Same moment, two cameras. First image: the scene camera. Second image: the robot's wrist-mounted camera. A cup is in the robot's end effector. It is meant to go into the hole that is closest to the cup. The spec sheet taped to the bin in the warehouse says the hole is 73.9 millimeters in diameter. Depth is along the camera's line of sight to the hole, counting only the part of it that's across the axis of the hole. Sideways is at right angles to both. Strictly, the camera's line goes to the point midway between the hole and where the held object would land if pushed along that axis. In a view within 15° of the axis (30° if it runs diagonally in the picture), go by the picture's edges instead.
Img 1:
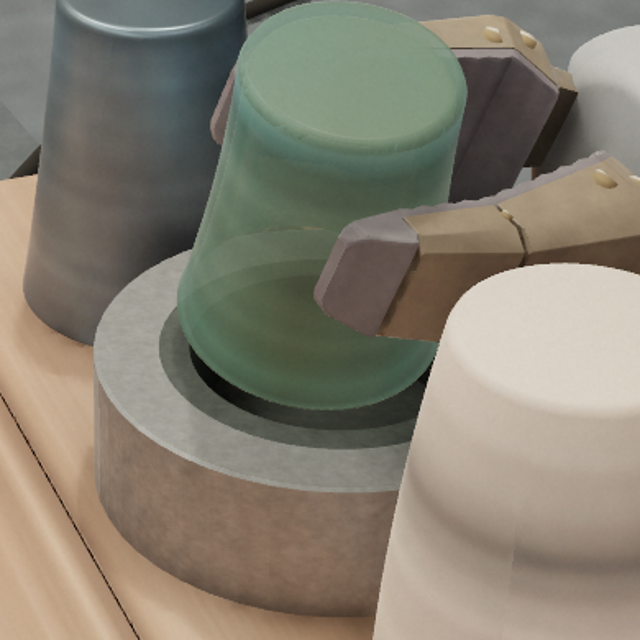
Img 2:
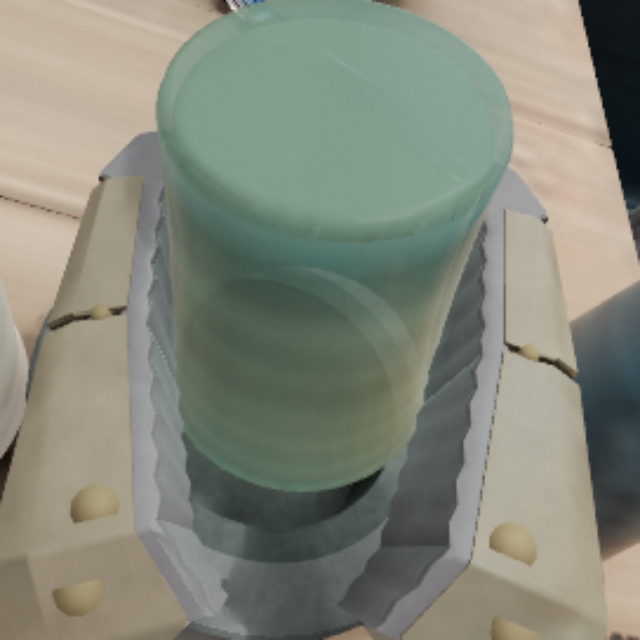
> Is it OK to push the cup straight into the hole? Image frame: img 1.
Not yet. Swing the cup's upper end 6° left and 12° away from the camera, pivoting on its lower end. Move the cup 0.0060 m right and 0.0021 m towards the camera. Then slide it straight in.
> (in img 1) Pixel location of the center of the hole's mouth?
[329, 349]
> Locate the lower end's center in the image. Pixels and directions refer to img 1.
[308, 313]
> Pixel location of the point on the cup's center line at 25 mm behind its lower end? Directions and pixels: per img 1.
[320, 245]
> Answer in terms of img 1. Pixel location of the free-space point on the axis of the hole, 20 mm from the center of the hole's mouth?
[332, 285]
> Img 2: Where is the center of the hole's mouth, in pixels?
[270, 391]
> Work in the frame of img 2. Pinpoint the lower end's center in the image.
[297, 364]
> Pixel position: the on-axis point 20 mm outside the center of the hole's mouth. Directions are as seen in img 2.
[291, 356]
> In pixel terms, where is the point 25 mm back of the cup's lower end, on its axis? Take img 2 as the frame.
[305, 311]
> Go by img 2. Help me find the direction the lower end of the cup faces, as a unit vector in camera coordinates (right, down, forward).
[-0.04, 0.53, 0.85]
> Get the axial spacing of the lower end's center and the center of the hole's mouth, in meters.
0.0095
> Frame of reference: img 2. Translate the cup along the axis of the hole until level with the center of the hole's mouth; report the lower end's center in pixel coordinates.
[287, 380]
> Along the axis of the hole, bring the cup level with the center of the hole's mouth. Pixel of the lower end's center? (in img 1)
[306, 343]
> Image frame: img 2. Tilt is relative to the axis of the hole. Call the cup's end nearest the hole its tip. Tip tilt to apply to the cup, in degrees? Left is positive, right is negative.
+13°
